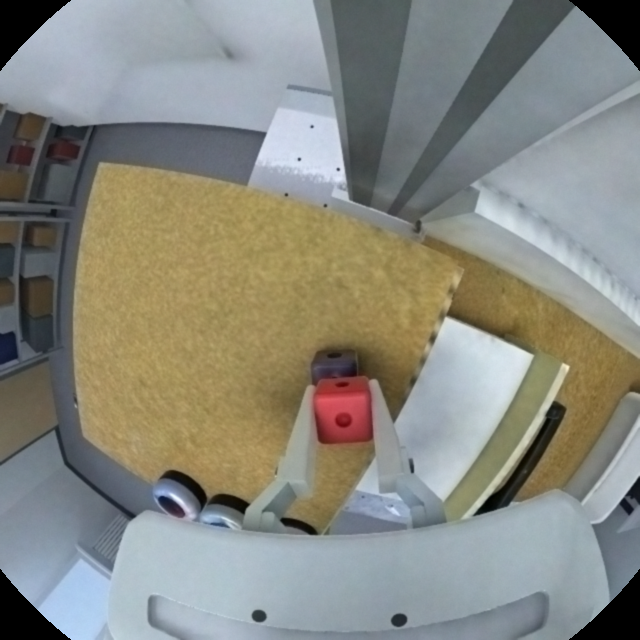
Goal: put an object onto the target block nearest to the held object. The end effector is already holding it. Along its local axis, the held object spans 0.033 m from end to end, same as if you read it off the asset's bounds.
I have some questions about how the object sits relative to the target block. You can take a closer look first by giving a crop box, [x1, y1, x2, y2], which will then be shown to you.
[300, 330, 410, 440]
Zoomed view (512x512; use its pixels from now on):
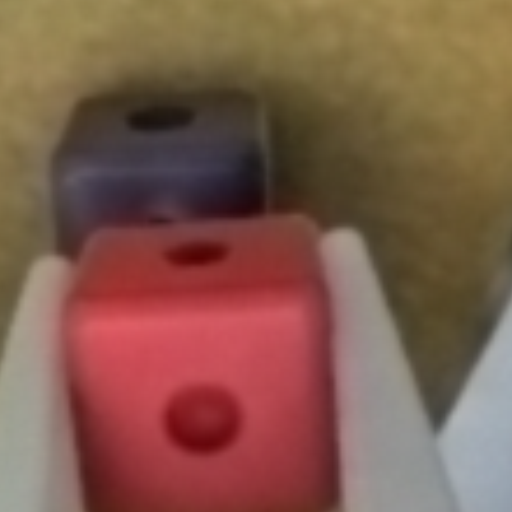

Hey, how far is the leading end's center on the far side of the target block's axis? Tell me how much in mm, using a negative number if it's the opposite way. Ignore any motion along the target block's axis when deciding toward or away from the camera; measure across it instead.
+2.7

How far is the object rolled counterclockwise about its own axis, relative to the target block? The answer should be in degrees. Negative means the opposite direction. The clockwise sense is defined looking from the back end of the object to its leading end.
+2.0

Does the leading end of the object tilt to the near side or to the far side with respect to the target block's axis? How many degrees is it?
Far side, 7.0 degrees

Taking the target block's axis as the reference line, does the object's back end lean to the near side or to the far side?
Near side

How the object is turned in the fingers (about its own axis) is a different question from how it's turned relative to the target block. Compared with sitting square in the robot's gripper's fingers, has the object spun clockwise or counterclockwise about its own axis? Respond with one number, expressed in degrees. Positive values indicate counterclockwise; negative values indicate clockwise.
-1.3

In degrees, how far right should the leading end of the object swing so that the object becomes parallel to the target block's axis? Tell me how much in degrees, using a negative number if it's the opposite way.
0.0

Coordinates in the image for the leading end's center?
[210, 324]

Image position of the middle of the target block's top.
[159, 255]

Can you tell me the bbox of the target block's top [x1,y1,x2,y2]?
[46, 153, 267, 347]

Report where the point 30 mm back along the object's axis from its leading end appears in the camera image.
[203, 410]

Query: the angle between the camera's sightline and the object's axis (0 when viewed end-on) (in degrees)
21.2 degrees

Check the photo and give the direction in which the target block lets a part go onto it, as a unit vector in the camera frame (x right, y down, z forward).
[0.12, -0.20, 0.97]

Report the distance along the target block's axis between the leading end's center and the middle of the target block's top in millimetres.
15.8 mm

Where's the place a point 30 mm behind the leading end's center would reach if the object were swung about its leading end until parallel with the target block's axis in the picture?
[199, 434]

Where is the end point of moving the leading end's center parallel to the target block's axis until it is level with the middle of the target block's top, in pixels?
[214, 277]

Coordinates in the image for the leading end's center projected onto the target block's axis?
[151, 300]
